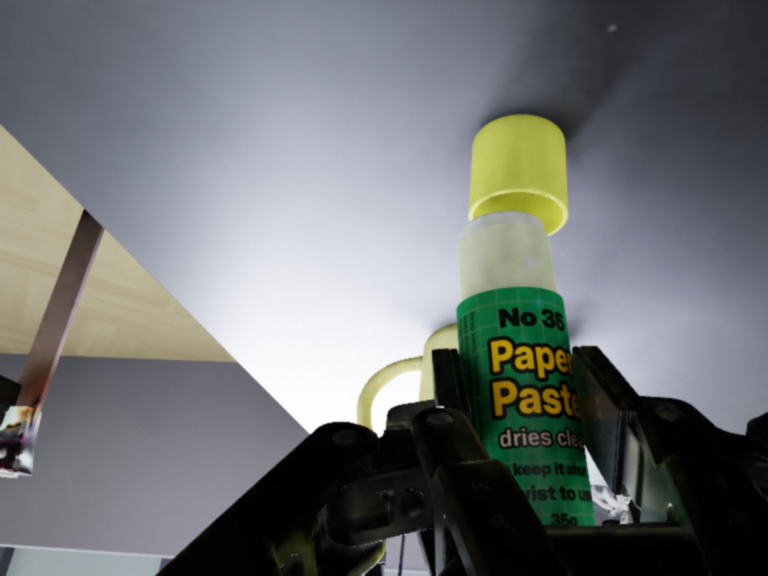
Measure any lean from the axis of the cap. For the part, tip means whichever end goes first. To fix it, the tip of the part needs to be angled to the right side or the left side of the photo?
It needs to be angled to the right side.
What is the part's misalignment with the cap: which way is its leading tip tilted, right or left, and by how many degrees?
Left, 6 degrees
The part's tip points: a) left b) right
a
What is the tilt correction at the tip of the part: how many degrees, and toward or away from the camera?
4° away from the camera
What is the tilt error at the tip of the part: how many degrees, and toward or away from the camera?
4° toward the camera
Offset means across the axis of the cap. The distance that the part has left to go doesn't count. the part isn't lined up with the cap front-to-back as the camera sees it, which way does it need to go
back, away from the camera
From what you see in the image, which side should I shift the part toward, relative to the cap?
The right
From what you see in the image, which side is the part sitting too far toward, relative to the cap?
The left
